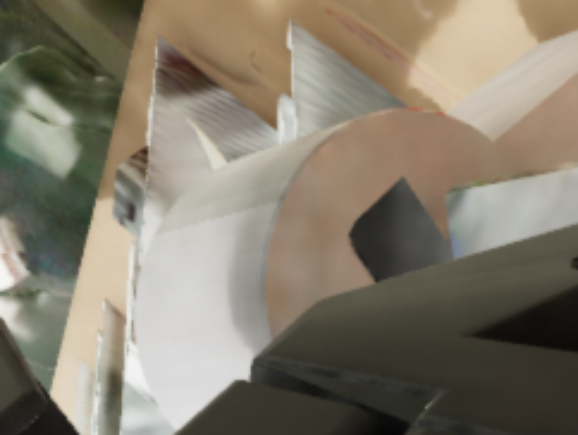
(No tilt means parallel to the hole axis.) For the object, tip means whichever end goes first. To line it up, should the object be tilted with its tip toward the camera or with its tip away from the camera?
Tilt it 7° with its tip away from the camera.

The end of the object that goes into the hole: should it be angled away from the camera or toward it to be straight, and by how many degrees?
Away from the camera, 7°

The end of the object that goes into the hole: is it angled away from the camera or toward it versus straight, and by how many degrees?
Toward the camera, 7°

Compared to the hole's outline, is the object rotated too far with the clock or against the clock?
with
